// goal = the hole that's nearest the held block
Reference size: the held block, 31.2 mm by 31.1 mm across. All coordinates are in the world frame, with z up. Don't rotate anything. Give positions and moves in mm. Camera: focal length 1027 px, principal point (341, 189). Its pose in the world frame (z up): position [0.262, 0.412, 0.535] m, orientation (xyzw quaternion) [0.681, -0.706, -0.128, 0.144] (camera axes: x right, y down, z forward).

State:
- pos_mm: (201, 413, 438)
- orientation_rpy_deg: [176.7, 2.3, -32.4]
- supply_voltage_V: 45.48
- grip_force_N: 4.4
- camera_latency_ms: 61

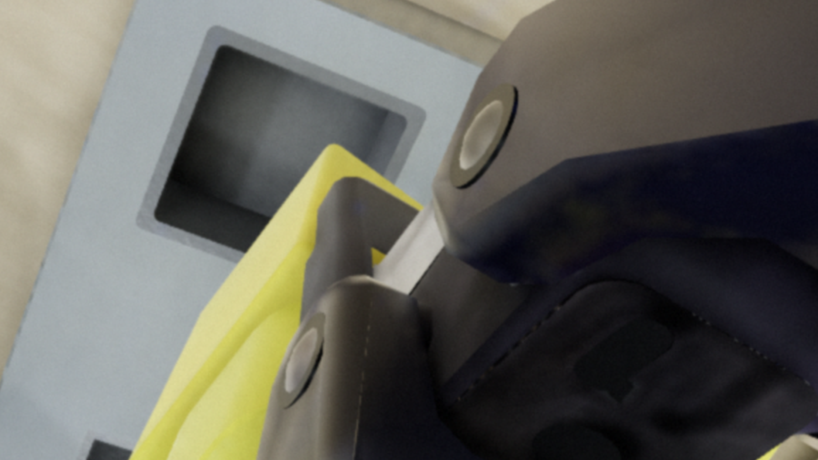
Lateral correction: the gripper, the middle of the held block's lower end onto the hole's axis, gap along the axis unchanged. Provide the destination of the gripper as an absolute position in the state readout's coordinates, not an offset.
(206, 424, 438)
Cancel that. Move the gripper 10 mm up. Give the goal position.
(201, 413, 448)
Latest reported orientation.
[176.7, 2.3, -32.4]
